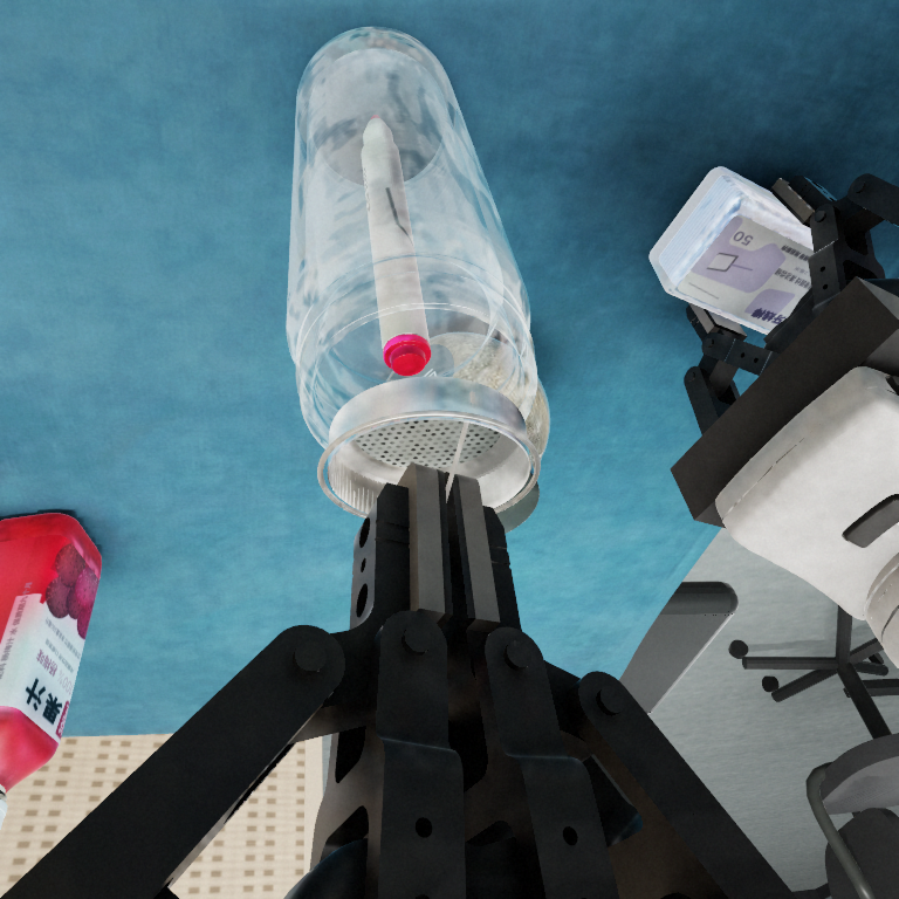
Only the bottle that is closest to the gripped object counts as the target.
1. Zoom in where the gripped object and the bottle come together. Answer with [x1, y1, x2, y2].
[260, 150, 710, 600]
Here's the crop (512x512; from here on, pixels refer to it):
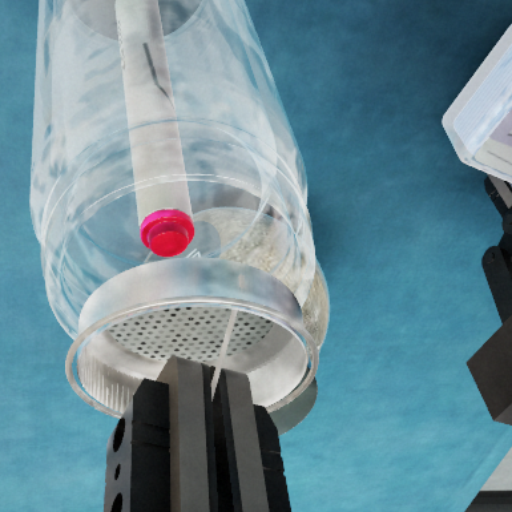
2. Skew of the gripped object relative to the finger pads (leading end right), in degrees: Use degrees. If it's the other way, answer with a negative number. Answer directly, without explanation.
-4
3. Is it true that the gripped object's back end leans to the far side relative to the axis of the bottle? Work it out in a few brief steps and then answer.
If it were straight, the gripped object would be seen about 44° from end-on
It's seen about 56° from end-on
Its back end leans 56 - 44 = 12° to the far side, so its leading end points to the near side
Final answer: yes
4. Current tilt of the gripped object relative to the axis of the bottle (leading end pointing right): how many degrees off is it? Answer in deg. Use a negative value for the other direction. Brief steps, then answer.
Leading end at (190, 317)
10 mm back along its center line: (192, 357)
If it were straight, that would be at (196, 351)
The difference has a component of 4.7 px left
At about 4.91 px/mm, that's 4.7 / 4.91 = 1.0 mm
Its back end leans asin(1.0 / 10) = 6° that way, so its leading end points right
Final answer: 6
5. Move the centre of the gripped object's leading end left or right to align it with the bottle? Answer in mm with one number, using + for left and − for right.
0.5
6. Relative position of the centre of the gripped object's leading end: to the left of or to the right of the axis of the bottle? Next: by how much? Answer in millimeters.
right, 0.5 mm
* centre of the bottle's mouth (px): (183, 284)
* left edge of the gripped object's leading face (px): (87, 324)
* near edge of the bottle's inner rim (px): (167, 183)
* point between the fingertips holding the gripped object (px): (191, 420)
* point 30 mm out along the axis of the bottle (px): (199, 387)
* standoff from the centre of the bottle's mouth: 9.9 mm
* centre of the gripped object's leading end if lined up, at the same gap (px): (188, 315)
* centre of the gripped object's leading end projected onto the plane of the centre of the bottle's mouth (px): (185, 286)
